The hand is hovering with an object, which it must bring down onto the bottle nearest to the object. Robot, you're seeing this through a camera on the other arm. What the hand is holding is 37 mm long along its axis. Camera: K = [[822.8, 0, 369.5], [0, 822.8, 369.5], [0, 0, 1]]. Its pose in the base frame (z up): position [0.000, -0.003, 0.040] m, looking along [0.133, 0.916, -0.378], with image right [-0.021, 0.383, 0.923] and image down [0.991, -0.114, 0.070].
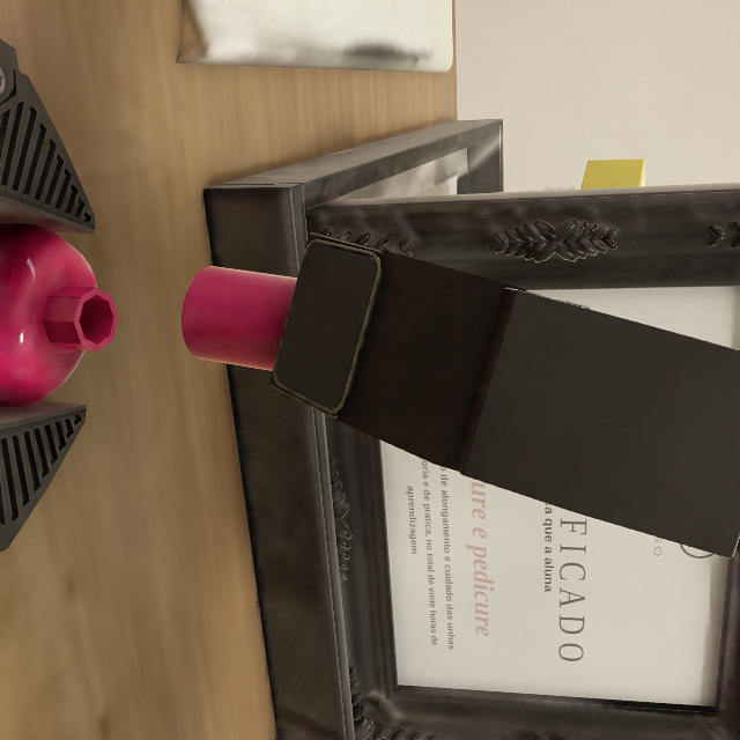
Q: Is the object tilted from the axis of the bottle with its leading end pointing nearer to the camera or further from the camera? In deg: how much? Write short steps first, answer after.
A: If it were straight, the object would be seen about 56° from end-on
It's seen about 61° from end-on
Its tail end leans 61 - 56 = 5° further from the camera, so its leading end points nearer to the camera
Answer: 5° nearer
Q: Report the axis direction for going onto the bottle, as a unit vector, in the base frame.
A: [0.00, 0.00, -1.00]
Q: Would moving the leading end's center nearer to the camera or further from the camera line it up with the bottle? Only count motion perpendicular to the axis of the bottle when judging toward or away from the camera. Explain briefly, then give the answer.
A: Leading end at (204,312), bottle at (96,319)
Gap along the axis ≈ 31.1 mm
Pushed straight on, it lands at (77,305)
Its miss has a component of 20.3 px nearer to the camera
Scale that way ≈ 3.33 px/mm
Offset = 20.3 / 3.33 = 6.1 mm
Answer: Further
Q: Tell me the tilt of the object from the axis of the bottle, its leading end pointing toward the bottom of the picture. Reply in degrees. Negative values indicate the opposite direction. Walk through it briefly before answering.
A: Leading end at (204,312)
10 mm back along its center line: (251,319)
If it were straight, that would be at (250,314)
The difference has a component of 4.7 px toward the bottom of the picture
At about 5.32 px/mm, that's 4.7 / 5.32 = 0.9 mm
Its tail end leans asin(0.9 / 10) = 5° that way, so its leading end points toward the top of the picture
Answer: -5
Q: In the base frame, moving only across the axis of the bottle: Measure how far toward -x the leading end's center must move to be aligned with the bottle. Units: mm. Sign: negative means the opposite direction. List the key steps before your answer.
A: Move toward the bottom of the picture ≈ 2.6 mm, along [1.00, -0.09, 0.00]
Move further from the camera ≈ 6.1 mm, along [0.09, 1.00, 0.00]
x: 2.6 × 1.0 + 6.1 × 0.09 = 3.1 mm
Answer: -3.1
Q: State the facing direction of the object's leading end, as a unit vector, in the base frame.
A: [-0.10, -0.07, -0.99]
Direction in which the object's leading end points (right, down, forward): [-0.94, -0.16, 0.30]
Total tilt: 7°
